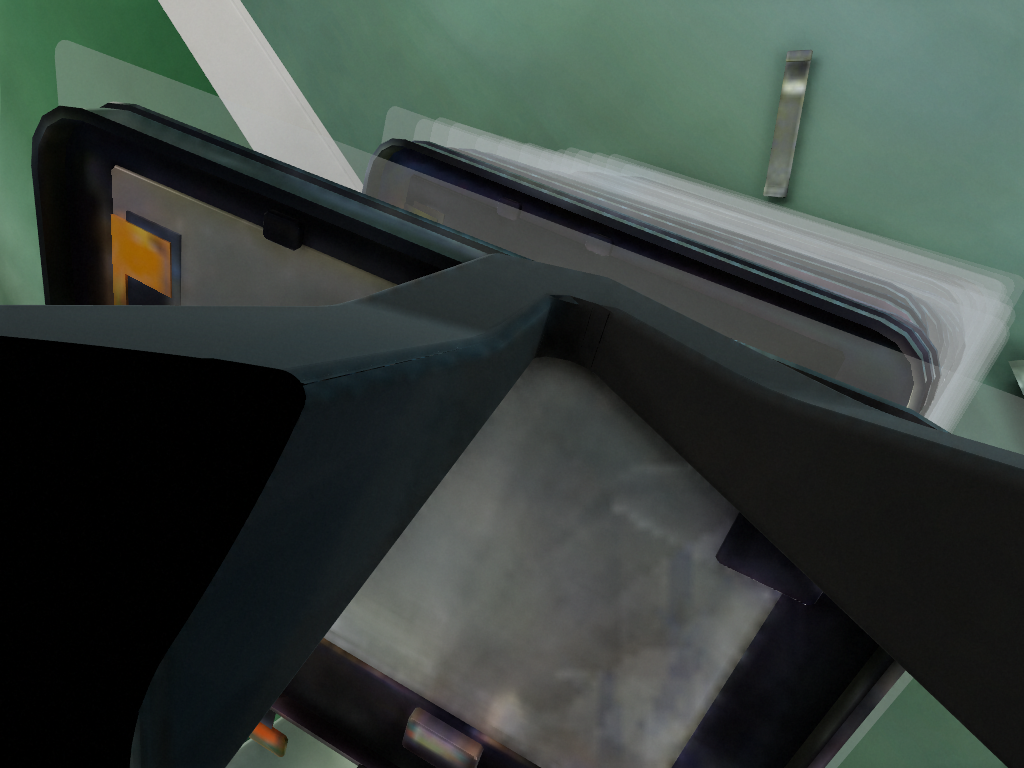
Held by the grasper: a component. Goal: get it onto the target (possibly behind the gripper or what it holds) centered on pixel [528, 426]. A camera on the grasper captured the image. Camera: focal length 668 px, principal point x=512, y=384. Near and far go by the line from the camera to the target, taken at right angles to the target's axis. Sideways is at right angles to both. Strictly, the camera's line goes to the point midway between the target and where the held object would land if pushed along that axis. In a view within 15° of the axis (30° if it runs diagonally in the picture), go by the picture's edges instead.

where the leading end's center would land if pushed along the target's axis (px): x=560, y=445
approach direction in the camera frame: [0.58, -0.19, 0.79]
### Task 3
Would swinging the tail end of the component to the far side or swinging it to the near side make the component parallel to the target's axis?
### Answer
far side
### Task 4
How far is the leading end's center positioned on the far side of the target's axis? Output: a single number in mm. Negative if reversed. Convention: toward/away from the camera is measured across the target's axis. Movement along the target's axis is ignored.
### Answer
-5.3
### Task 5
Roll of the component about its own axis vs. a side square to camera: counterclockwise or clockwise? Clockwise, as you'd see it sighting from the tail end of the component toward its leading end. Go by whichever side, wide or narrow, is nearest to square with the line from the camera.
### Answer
counterclockwise
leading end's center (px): x=399, y=525
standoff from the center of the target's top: 45.6 mm
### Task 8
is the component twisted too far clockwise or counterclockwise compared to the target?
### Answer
clockwise
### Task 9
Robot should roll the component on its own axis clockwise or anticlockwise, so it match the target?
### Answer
anticlockwise
